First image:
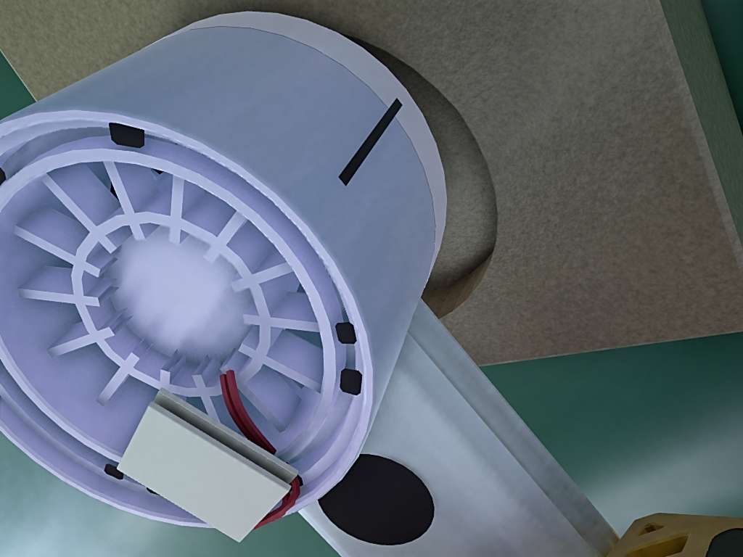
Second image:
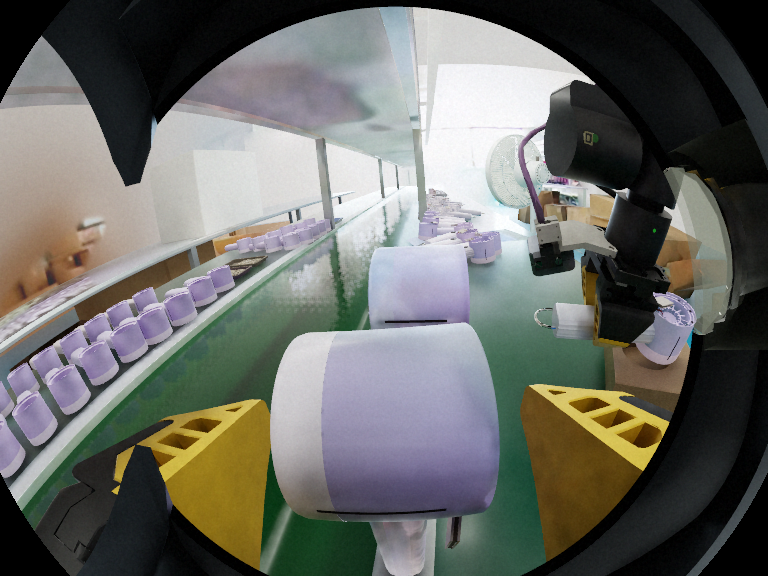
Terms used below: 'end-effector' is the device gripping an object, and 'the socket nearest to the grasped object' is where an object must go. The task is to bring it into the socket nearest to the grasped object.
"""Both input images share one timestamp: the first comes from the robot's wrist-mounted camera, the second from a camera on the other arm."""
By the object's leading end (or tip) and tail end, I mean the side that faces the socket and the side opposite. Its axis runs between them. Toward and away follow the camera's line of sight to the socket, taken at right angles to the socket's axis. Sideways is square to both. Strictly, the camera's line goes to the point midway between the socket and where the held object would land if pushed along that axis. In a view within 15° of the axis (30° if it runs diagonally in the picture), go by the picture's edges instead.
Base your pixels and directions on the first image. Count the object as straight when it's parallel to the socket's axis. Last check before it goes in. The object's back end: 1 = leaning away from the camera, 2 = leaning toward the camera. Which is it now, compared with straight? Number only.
2

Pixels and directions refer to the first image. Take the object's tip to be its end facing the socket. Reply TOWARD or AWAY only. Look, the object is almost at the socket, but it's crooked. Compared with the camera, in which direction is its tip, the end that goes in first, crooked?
AWAY

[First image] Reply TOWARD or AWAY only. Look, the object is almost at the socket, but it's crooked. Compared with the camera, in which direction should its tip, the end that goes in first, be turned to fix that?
TOWARD

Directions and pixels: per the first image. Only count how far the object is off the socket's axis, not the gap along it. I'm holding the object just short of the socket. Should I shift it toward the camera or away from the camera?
I should shift it away from the camera.

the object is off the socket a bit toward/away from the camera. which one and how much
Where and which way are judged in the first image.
toward, 3.7 mm

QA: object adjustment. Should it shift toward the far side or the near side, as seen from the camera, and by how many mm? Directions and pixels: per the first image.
Far side, 3.7 mm

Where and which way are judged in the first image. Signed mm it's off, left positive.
8.6 mm

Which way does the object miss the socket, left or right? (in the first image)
left
